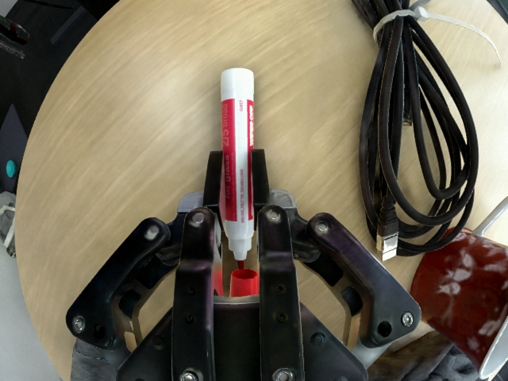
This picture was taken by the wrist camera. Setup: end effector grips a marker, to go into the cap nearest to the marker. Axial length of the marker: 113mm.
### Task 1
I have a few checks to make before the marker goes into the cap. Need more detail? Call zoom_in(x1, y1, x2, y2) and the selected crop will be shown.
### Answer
zoom_in(190, 220, 290, 320)
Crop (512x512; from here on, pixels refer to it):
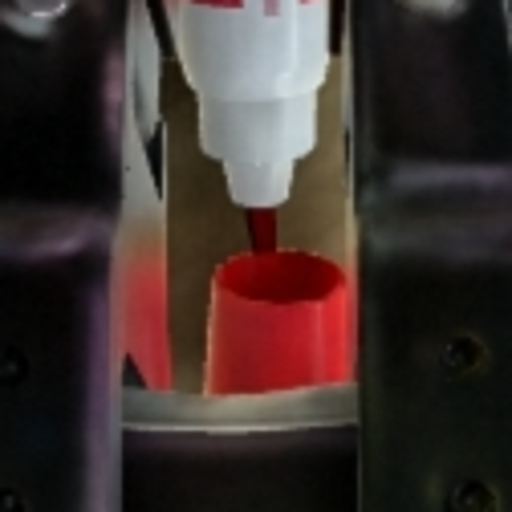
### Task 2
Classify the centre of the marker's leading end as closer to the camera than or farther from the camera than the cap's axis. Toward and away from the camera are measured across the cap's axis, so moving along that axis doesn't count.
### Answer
Farther
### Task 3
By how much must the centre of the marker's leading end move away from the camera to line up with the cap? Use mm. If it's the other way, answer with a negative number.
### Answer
-2.0
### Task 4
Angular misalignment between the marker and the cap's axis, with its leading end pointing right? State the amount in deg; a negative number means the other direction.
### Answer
1
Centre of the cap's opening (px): (280, 277)
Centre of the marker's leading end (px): (263, 249)
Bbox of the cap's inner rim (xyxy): [220, 252, 340, 304]
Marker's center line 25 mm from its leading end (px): (256, 44)
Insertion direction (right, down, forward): [0.00, 1.00, 0.10]
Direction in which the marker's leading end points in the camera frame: [0.02, 0.99, 0.12]
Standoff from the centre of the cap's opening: 2.7 mm
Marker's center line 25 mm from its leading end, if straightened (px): (260, 43)
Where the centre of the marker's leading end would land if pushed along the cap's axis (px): (263, 269)
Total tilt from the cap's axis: 1°
